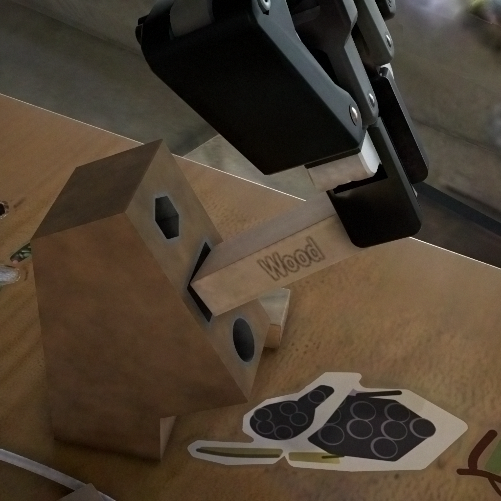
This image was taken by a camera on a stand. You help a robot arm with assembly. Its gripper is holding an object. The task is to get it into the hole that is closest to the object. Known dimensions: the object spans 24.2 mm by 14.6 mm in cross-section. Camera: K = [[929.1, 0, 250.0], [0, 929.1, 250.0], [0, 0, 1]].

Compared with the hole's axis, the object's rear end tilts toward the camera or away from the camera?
Toward
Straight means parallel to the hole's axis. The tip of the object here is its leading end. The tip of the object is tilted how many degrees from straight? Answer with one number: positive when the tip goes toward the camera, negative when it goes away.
-7°
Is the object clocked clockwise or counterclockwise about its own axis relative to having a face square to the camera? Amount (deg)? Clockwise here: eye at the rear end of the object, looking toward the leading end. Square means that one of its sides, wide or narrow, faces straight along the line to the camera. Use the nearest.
Counterclockwise, 21 deg
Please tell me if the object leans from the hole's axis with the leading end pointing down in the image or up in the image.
Down
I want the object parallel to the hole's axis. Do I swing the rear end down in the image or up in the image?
Down
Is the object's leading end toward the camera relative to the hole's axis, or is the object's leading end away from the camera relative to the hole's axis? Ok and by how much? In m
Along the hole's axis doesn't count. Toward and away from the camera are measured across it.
0.000 m
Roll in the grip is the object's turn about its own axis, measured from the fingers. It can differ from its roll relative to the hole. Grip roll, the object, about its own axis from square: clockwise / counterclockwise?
Clockwise
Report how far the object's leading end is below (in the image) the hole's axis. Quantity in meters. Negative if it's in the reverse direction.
0.000
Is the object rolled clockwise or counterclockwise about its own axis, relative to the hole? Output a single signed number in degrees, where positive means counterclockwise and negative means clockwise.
-8
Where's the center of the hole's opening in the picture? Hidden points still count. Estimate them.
(207, 281)
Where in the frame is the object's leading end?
(213, 281)
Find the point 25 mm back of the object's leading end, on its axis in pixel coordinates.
(270, 254)
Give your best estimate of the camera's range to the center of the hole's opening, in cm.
32.1 cm
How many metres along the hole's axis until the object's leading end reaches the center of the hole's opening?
0.003 m
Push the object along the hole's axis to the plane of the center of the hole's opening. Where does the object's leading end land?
(206, 282)
